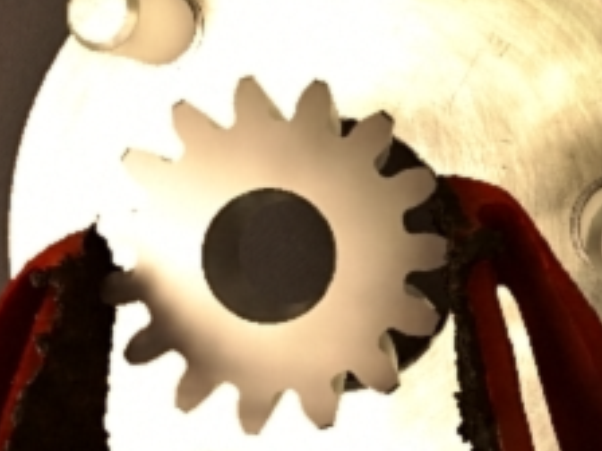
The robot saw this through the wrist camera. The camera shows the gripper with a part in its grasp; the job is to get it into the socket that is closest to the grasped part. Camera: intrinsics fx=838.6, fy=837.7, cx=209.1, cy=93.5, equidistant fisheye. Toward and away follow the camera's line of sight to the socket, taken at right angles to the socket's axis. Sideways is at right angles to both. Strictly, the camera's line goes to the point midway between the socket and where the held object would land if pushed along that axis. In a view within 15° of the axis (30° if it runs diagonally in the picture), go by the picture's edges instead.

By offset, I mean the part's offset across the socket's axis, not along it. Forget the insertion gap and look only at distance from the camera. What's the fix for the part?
Move it away from the camera.
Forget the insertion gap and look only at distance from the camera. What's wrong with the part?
Too close to the camera.
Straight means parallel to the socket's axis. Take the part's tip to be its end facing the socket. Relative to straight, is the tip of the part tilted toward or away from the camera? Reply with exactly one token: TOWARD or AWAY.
AWAY
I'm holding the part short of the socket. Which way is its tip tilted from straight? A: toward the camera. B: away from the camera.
B
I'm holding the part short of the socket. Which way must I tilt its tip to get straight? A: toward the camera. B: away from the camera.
A
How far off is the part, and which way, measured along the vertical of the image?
2.7 mm toward the top
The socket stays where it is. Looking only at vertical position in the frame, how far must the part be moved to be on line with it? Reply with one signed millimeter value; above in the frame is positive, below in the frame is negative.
-2.7 mm
